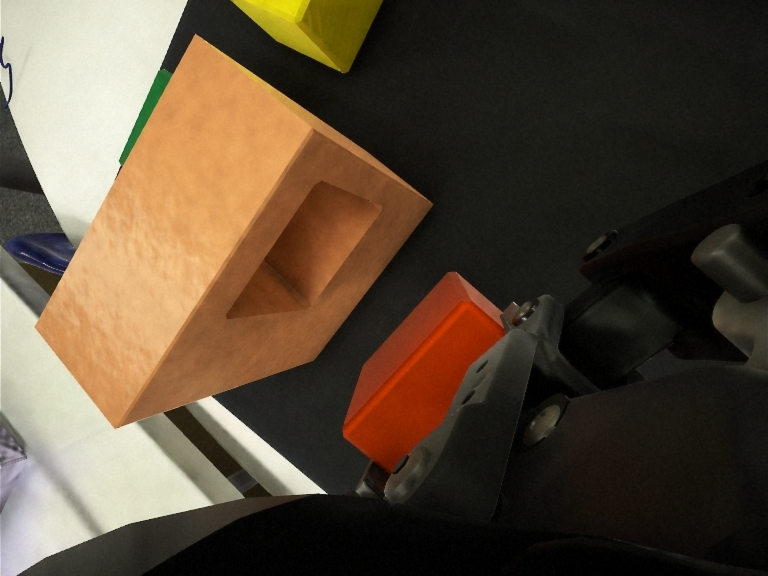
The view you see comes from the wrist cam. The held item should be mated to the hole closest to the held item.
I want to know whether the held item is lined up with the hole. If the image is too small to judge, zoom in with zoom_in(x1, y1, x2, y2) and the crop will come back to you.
zoom_in(80, 126, 530, 576)
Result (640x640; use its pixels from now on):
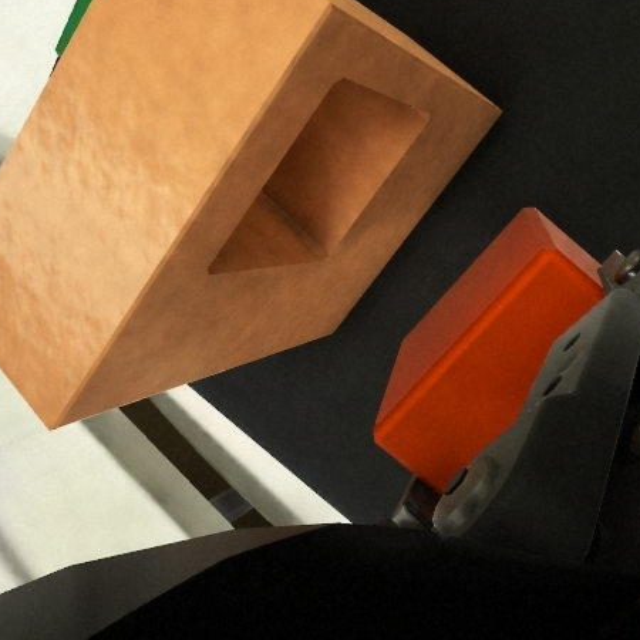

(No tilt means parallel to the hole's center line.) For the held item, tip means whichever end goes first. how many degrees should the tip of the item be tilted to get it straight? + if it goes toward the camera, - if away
-19°

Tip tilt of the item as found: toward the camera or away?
As found, the tip is tilted 19° toward the camera.

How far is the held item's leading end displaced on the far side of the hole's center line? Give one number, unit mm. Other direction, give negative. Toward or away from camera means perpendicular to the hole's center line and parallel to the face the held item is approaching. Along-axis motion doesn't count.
-2.2

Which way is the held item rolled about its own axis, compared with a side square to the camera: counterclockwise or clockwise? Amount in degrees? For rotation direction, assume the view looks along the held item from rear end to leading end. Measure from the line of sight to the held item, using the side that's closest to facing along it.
counterclockwise, 15°

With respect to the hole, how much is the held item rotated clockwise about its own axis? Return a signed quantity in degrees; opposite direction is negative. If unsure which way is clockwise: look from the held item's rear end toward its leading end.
3
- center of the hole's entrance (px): (331, 186)
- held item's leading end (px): (458, 303)
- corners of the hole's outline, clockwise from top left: (339, 75), (432, 115), (326, 260), (202, 275)
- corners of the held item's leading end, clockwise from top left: (527, 202), (547, 244), (366, 438), (399, 342)
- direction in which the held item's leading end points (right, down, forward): [-0.76, -0.65, -0.07]
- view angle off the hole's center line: 66°
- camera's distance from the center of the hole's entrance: 15.2 cm
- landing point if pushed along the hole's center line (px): (327, 184)
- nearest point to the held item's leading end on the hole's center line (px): (460, 303)
